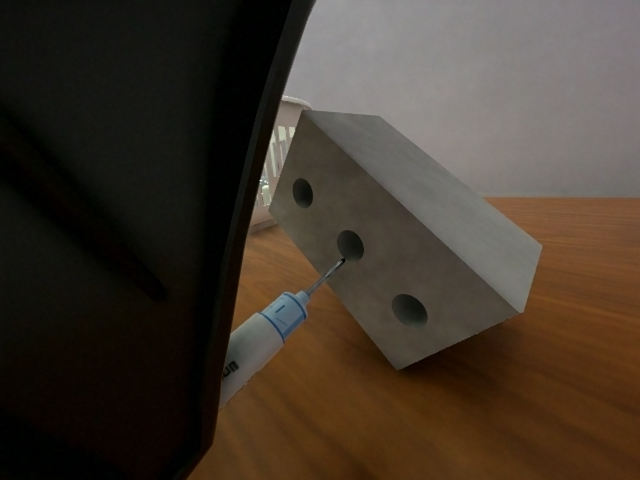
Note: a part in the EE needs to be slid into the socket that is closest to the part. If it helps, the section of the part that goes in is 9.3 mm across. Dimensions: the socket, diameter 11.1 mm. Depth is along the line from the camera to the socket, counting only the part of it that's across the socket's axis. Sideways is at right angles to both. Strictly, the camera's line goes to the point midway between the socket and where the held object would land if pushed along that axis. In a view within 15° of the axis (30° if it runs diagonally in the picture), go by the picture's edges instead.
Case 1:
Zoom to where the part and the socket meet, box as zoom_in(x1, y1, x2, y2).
zoom_in(260, 200, 390, 330)
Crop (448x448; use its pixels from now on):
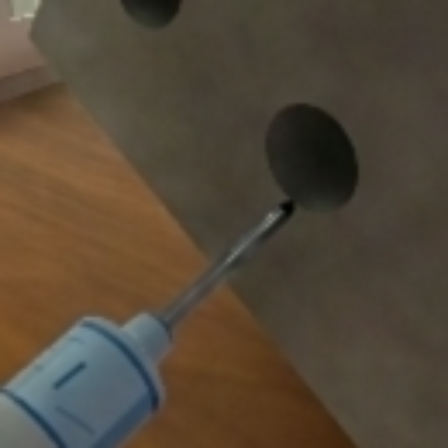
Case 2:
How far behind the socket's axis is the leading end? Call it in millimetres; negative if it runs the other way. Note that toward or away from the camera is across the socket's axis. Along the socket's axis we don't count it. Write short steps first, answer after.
Leading end at [292, 204], socket at [309, 159]
Gap along the axis ≈ 2.5 mm
Pushed straight in, it lands at [308, 195]
Its miss has a component of 18.7 px away from the viewer
Scale that way ≈ 7.5 px/mm
Offset = 18.7 / 7.5 = 2.5 mm
So: 2.5
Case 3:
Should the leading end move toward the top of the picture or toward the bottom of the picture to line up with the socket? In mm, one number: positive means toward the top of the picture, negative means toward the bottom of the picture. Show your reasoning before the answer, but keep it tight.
Leading end at [292, 204], socket at [309, 159]
Gap along the axis ≈ 2.5 mm
Pushed straight in, it lands at [308, 195]
Its miss has a component of 31.2 px toward the bottom of the picture
Scale that way ≈ 10.33 px/mm
Offset = 31.2 / 10.33 = 3.0 mm
So: 3.0
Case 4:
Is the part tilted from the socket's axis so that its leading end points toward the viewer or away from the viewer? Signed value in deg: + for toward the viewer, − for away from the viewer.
6
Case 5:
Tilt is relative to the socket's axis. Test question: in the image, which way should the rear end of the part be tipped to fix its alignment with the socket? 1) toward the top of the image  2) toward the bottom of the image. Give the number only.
1
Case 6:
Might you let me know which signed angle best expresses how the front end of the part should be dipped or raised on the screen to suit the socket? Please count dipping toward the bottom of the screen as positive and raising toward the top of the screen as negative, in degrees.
+11°
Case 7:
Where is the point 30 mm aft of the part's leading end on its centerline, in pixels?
[62, 417]
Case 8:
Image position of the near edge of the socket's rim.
[349, 137]
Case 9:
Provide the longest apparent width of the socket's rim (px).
116 px
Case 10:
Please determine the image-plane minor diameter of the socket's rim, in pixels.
85 px
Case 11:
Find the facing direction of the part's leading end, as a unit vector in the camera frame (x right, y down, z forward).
[0.64, -0.49, 0.60]
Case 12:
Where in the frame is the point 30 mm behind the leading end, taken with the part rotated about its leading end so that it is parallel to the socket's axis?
[35, 345]
